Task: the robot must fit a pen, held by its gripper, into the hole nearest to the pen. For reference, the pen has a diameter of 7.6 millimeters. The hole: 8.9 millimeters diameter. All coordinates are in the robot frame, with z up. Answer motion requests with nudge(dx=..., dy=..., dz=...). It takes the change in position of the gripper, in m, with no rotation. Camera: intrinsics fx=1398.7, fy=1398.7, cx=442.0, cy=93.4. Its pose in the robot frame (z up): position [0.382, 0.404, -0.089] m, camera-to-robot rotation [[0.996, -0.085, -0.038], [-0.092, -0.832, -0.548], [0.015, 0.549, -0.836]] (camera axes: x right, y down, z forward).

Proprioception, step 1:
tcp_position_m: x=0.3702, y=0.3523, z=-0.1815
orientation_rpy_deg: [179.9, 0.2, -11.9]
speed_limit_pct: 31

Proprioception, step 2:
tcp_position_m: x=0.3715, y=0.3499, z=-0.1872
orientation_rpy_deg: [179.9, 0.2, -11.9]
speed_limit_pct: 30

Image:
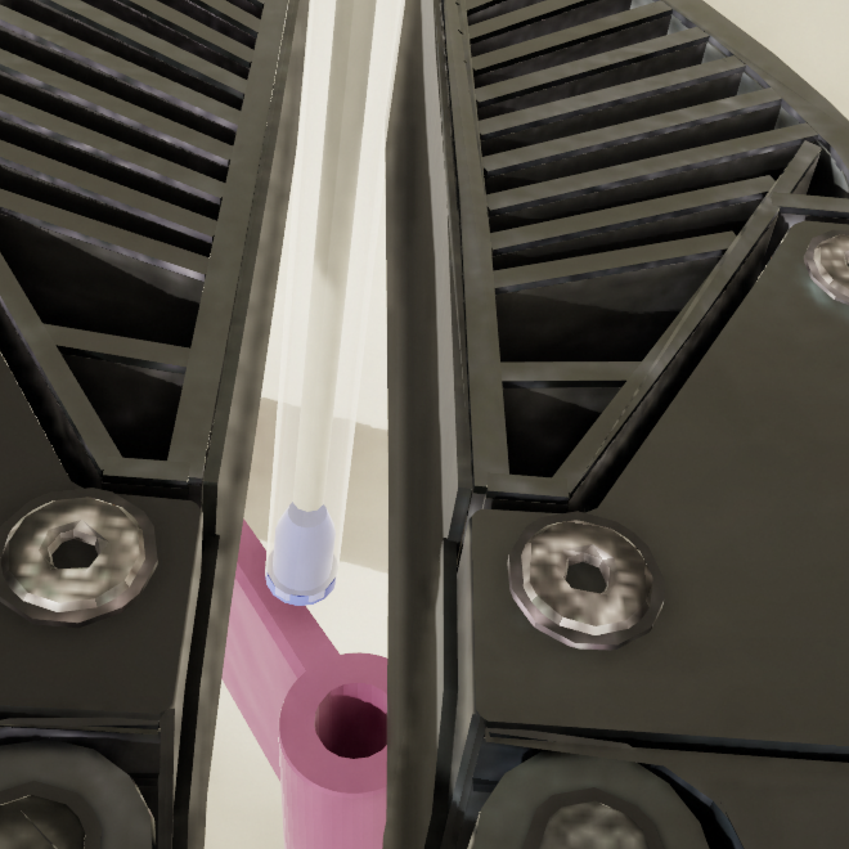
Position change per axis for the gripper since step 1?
x=0.0013, y=-0.0024, z=-0.0057
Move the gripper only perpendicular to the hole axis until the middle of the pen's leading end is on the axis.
nudge(dx=0.0060, dy=-0.0008, dz=0.0071)
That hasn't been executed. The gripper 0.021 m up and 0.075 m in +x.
nudge(dx=0.0750, dy=0.0000, dz=0.0210)
